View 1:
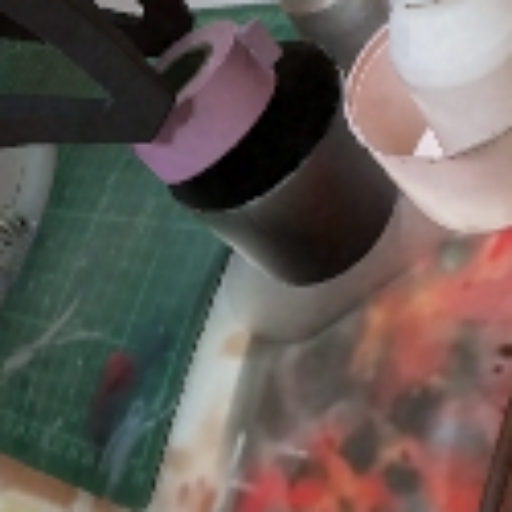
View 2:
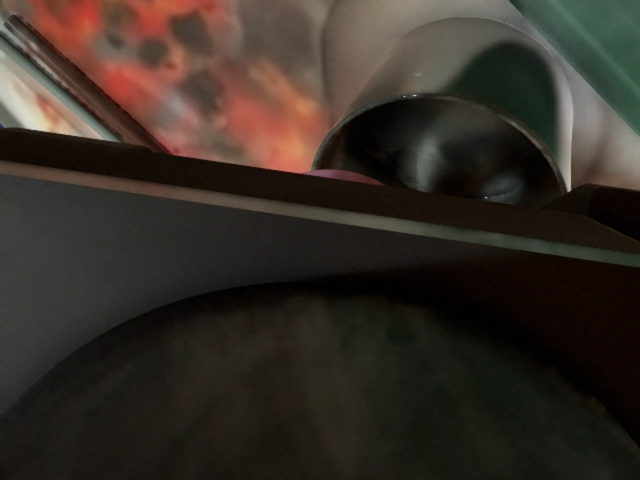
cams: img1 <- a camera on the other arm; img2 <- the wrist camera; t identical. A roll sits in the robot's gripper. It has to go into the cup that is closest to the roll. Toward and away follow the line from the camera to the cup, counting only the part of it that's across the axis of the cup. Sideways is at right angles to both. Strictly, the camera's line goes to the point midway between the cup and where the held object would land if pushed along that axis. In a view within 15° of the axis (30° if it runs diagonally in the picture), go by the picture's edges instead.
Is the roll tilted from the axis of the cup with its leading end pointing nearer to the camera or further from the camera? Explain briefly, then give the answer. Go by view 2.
Leading end at (337, 248)
10 mm back along its center line: (334, 274)
If it were straight, that would be at (324, 276)
The difference has a component of 4.5 px nearer to the camera
At about 3.29 px/mm, that's 4.5 / 3.29 = 1.4 mm
Its back end leans asin(1.4 / 10) = 8° that way, so its leading end points further from the camera
=> further

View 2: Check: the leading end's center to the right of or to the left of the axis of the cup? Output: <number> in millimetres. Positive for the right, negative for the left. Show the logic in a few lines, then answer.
Leading end at (337, 248), cup at (432, 213)
Gap along the axis ≈ 21.7 mm
Pushed straight in, it lands at (361, 197)
Its miss has a component of 71.7 px to the left
Scale that way ≈ 4.0 px/mm
Offset = 71.7 / 4.0 = 17.9 mm
=> -17.9

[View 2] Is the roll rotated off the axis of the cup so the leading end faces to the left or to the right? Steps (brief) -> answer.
Leading end at (337, 248)
10 mm back along its center line: (334, 274)
If it were straight, that would be at (324, 276)
The difference has a component of 8.6 px to the right
At about 4.53 px/mm, that's 8.6 / 4.53 = 1.9 mm
Its back end leans asin(1.9 / 10) = 11° that way, so its leading end points to the left
=> left

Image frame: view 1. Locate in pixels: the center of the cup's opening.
(247, 121)

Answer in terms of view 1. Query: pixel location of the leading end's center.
(215, 120)

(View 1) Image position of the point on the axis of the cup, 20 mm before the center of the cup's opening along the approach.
(215, 81)

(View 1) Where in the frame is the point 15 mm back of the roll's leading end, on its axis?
(182, 83)

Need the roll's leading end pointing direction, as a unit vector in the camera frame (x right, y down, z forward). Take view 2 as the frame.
[0.09, -0.55, 0.83]

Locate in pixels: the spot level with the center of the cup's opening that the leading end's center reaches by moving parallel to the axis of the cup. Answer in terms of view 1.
(253, 164)

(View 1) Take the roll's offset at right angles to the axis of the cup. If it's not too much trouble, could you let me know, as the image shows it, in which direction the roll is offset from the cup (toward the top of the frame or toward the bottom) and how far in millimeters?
Toward the bottom of the frame, 7.1 mm

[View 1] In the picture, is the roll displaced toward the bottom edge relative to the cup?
Yes
